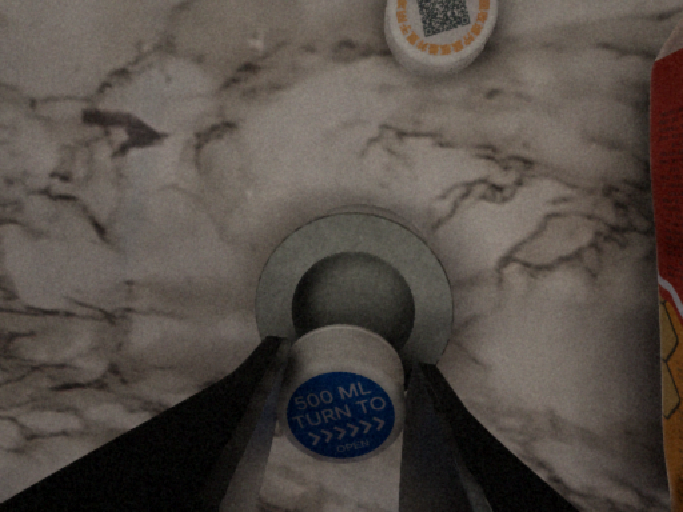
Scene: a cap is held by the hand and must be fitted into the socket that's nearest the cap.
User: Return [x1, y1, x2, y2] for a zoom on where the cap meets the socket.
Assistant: [130, 92, 550, 512]
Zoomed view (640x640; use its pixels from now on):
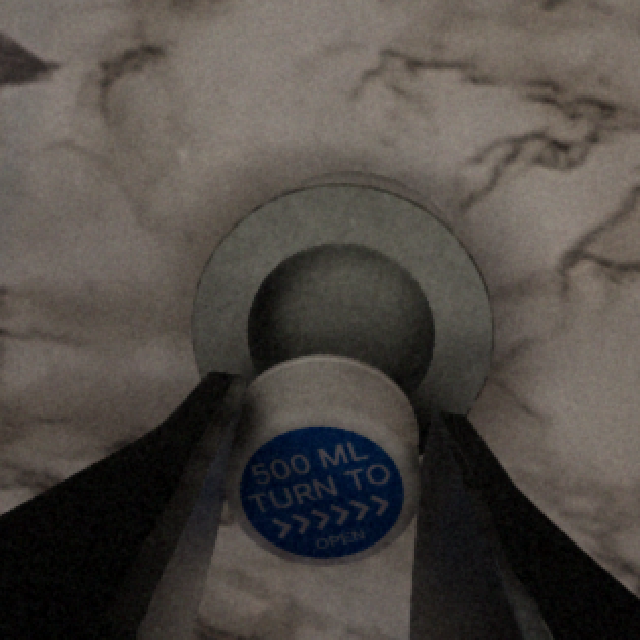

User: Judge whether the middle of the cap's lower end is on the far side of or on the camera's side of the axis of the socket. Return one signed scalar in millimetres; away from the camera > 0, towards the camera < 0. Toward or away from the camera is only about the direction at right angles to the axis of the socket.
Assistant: 15.8

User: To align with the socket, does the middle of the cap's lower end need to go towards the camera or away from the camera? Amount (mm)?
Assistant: 15.8 mm towards

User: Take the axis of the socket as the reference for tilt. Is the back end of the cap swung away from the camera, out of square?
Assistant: Yes

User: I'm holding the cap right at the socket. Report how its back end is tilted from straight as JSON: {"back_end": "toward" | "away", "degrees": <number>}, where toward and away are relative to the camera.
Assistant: {"back_end": "away", "degrees": 11.0}
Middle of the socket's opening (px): [339, 335]
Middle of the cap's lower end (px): [324, 433]
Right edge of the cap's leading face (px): [415, 448]
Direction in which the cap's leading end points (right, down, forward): [0.03, -0.37, 0.93]
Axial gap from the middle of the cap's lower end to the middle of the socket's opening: 5.1 mm
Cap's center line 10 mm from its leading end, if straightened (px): [318, 461]
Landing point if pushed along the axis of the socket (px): [326, 421]
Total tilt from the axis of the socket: 12.3 deg
